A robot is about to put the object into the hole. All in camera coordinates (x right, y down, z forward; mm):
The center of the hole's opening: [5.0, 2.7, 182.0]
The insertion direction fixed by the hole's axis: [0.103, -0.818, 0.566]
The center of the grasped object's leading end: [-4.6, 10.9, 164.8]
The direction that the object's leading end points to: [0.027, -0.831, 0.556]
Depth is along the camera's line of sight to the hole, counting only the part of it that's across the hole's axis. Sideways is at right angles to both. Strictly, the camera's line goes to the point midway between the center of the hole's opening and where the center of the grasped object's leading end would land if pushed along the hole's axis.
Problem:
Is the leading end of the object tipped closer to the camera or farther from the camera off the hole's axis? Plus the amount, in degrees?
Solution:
1 deg closer
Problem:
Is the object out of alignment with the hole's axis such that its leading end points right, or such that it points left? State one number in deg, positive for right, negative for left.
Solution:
-4
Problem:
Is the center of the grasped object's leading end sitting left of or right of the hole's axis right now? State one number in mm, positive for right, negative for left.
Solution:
-8
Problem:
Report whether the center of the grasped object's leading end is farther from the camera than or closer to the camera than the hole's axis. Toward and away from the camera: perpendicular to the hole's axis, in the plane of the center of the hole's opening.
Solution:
Closer
